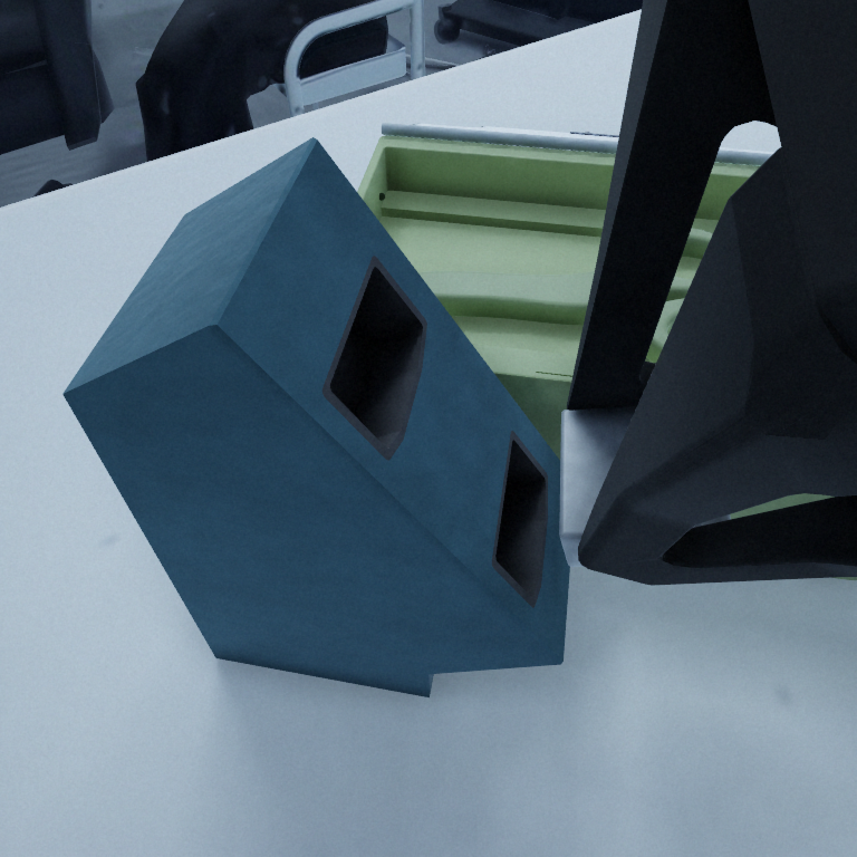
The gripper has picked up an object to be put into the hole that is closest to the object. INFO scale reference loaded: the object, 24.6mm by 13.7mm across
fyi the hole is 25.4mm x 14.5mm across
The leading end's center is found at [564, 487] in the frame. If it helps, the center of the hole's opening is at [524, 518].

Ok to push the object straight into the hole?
No. Swing the object's rear end 9.9° up in the image and 16.4° toward the camera, pivoting on its leading end. Turn it 8.8° clockwise, as seen from its rear end. Shift the object 4 mm down in the image and 1 mm toward the camera. Then guide it straight in.

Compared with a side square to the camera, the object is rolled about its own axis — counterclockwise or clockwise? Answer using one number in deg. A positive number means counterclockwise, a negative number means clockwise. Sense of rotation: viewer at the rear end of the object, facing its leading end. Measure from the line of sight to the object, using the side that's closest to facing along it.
-28.2

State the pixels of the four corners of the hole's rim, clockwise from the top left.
[512, 438], [548, 483], [536, 602], [495, 559]

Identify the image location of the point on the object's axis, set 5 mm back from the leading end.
[594, 486]

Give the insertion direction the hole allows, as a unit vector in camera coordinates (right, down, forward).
[-0.82, 0.24, 0.52]

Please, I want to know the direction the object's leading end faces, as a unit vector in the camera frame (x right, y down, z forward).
[-0.96, 0.05, 0.28]

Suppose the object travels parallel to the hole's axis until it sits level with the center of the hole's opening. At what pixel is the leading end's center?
[523, 496]

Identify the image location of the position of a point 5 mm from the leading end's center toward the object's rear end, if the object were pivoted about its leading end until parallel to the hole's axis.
[591, 482]
